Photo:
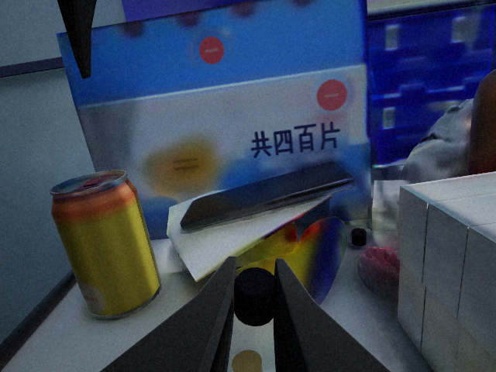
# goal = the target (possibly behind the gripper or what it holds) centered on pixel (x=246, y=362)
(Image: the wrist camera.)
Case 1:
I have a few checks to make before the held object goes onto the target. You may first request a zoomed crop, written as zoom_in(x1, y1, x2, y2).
zoom_in(190, 232, 330, 372)
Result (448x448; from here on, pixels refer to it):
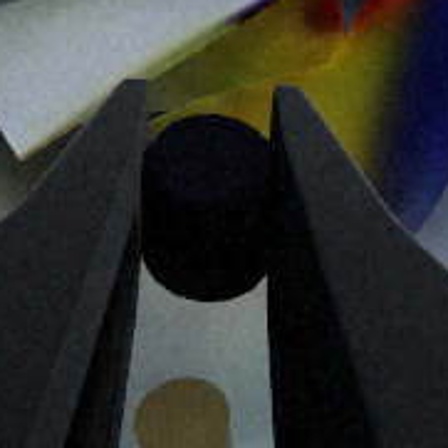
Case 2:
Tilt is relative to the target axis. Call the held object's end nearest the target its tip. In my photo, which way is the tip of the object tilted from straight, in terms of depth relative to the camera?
Away from the camera
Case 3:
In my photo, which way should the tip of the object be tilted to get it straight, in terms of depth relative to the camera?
Toward the camera
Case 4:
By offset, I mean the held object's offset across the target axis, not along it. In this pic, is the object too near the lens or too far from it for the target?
Too far
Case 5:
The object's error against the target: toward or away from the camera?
Away
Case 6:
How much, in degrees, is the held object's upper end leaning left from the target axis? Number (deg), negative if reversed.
-8
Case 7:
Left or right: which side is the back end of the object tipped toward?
Right
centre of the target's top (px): (181, 417)
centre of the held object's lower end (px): (207, 248)
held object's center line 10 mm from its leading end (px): (210, 183)
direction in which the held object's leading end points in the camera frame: [-0.02, 0.89, 0.45]
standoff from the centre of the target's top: 21 mm
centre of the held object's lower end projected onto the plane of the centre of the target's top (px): (230, 390)
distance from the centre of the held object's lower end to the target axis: 7 mm
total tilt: 12 deg
